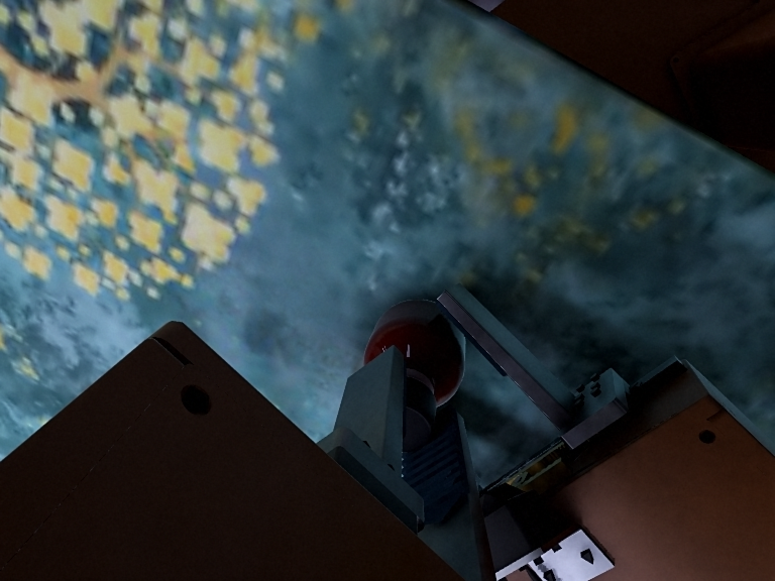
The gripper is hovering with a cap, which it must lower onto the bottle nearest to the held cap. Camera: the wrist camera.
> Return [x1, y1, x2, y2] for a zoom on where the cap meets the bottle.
[370, 330, 480, 440]
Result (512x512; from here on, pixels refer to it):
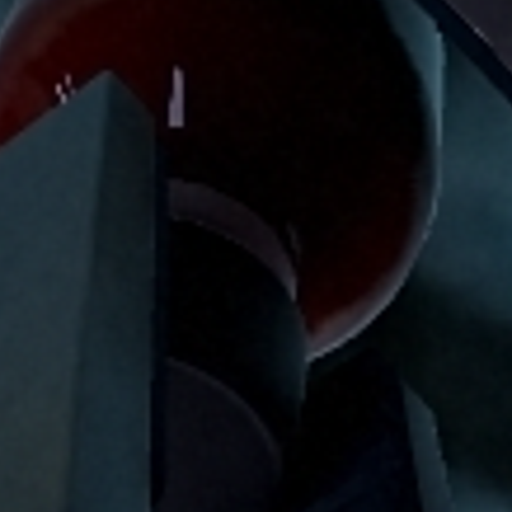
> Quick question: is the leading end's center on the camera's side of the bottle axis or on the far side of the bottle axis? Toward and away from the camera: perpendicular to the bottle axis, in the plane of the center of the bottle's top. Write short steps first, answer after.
Leading end at (151, 336), bottle at (163, 325)
Gap along the axis ≈ 4.3 mm
Pushed straight on, it lands at (158, 305)
Its miss has a component of 18.1 px towards the camera
Scale that way ≈ 9.75 px/mm
Offset = 18.1 / 9.75 = 1.9 mm
Answer: Camera's side
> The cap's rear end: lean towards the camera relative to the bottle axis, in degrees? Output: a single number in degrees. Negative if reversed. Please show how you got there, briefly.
If it were straight, the cap would be seen about 37° from end-on
It's seen about 43° from end-on
Its rear end leans 43 - 37 = 6° away from the camera, so its leading end points towards the camera
Answer: -6
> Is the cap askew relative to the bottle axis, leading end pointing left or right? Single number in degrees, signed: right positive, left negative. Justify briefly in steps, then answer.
Leading end at (151, 336)
10 mm back along its center line: (134, 423)
If it were straight, that would be at (132, 412)
The difference has a component of 3.8 px right
At about 12.83 px/mm, that's 3.8 / 12.83 = 0.3 mm
Its rear end leans asin(0.3 / 10) = 2° that way, so its leading end points left
Answer: -2
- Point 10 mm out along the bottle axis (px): (145, 399)
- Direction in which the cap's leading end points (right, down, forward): [0.16, -0.46, 0.87]
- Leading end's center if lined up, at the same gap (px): (155, 356)
